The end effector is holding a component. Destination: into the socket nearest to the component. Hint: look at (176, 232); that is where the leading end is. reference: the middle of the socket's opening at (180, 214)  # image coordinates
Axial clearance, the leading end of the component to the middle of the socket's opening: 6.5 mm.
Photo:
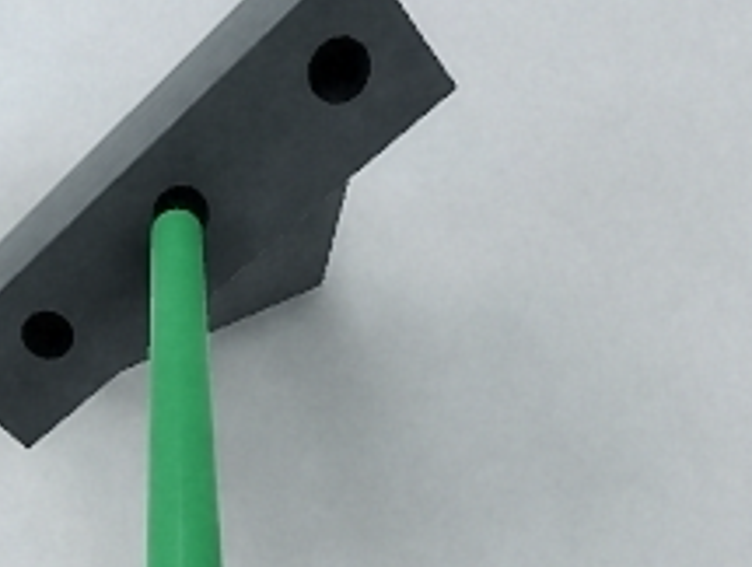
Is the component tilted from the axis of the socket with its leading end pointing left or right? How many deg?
Right, 1°

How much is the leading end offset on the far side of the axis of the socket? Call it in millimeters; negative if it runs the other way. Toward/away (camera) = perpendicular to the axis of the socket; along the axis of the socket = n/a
1

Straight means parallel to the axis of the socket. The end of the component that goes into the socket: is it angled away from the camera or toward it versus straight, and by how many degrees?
Toward the camera, 12°

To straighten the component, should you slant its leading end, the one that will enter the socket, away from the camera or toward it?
away

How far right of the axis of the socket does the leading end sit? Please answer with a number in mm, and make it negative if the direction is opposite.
-1
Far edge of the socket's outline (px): (182, 242)
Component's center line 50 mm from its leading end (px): (181, 447)
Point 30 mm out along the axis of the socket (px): (184, 279)
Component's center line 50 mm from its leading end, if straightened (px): (182, 374)
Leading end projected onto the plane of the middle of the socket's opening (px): (176, 220)
